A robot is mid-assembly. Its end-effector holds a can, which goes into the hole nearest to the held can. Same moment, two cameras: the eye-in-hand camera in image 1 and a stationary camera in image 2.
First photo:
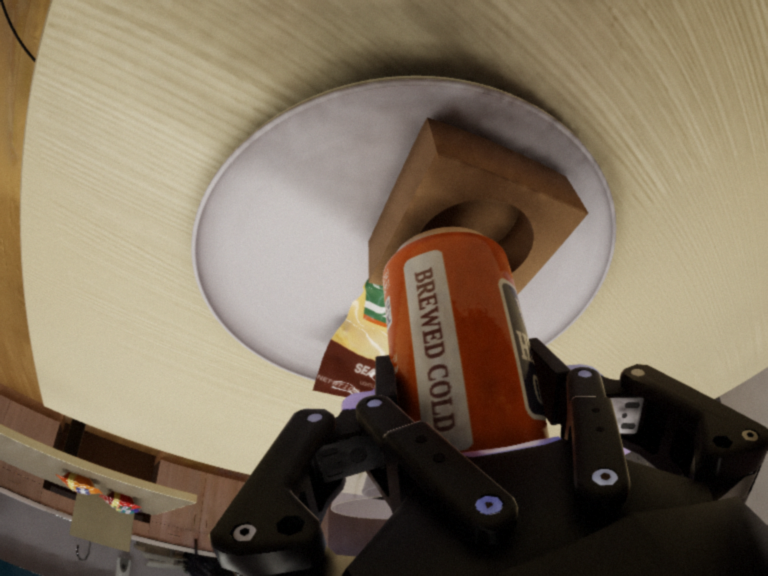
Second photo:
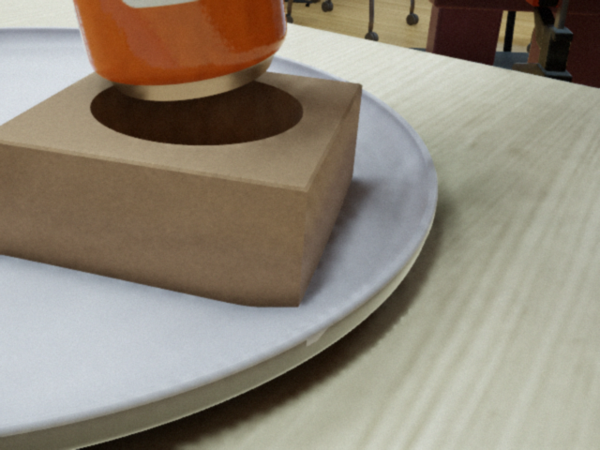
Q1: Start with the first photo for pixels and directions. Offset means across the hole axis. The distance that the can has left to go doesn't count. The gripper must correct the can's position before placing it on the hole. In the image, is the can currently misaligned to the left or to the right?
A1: To the left
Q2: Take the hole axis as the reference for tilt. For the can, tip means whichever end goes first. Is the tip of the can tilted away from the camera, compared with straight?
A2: No
